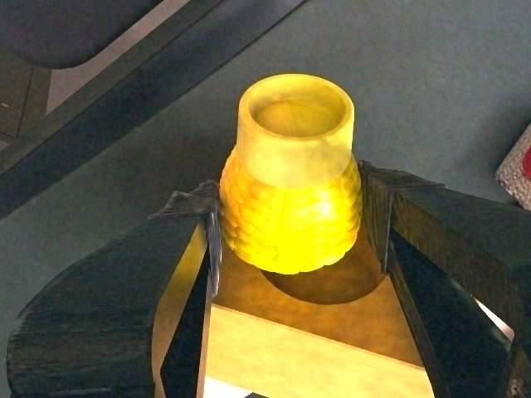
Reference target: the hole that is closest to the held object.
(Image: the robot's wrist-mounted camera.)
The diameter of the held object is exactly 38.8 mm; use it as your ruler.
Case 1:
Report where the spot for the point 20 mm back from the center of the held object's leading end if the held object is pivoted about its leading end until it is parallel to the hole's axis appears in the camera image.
[292, 166]
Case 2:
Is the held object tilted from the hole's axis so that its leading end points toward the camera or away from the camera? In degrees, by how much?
away, 0.6 degrees
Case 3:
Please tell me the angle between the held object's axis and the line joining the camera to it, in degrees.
41.3 degrees
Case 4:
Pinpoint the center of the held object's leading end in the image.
[288, 220]
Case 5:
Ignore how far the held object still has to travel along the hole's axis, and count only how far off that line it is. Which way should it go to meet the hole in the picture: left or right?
Right
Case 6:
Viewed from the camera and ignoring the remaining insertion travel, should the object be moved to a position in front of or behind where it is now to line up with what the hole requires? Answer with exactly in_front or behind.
behind
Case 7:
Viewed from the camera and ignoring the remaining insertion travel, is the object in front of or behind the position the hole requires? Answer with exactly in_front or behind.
in_front
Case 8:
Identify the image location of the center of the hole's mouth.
[321, 246]
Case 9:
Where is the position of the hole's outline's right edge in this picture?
[391, 255]
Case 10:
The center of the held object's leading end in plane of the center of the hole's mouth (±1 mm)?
no
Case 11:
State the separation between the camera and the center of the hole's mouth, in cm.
16.2 cm
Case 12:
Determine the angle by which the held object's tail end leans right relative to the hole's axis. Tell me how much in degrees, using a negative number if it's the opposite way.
-0.4
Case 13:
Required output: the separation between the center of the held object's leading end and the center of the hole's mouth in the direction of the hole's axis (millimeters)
12.0 mm
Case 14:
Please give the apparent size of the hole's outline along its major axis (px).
138 px
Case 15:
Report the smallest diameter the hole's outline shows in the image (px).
106 px
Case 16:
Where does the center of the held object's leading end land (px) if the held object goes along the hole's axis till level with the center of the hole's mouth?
[285, 247]
